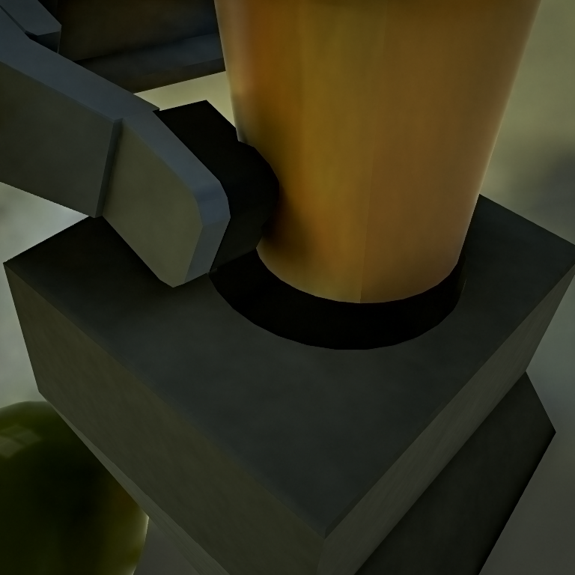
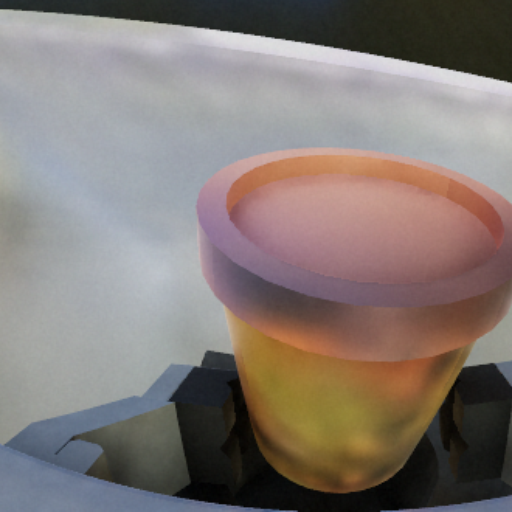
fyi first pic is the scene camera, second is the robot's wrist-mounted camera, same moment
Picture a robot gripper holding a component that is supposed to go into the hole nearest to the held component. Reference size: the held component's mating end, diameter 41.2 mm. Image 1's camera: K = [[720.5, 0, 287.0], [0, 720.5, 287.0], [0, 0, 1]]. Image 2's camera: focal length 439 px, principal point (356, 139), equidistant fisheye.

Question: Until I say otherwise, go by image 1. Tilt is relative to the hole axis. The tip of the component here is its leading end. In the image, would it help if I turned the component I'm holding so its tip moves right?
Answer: No
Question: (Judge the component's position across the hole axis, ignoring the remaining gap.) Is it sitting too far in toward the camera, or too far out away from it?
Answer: Too far in toward the camera
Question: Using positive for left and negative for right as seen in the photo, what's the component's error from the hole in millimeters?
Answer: -3.3 mm
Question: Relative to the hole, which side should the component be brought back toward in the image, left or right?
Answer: Left
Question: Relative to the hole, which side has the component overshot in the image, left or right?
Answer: Right
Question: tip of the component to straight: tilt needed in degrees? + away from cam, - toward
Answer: +5°
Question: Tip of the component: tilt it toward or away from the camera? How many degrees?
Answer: Away, 5°
